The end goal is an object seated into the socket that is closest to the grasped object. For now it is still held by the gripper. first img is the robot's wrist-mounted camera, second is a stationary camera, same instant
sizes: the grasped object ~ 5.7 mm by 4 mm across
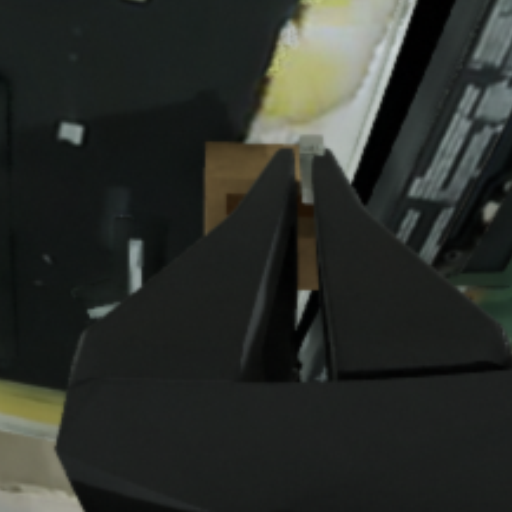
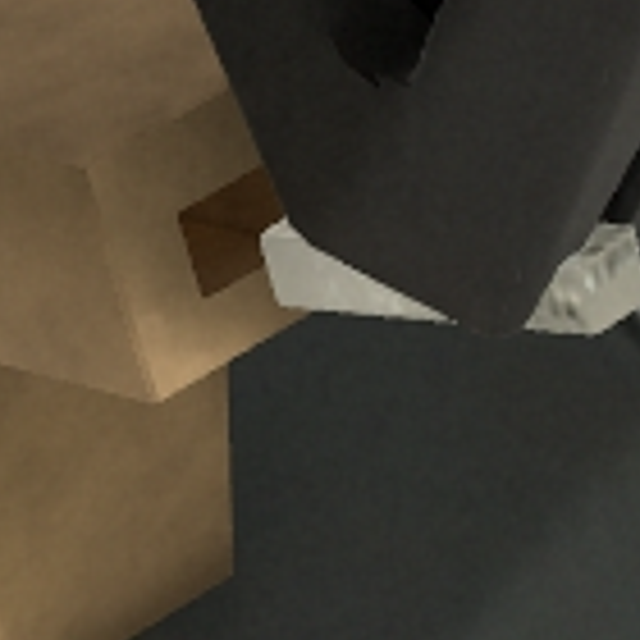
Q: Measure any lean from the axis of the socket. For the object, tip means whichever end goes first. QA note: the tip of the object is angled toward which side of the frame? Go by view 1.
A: Right
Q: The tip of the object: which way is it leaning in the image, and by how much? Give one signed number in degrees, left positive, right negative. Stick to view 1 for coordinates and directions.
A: -9°
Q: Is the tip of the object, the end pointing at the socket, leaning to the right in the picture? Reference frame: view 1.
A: Yes
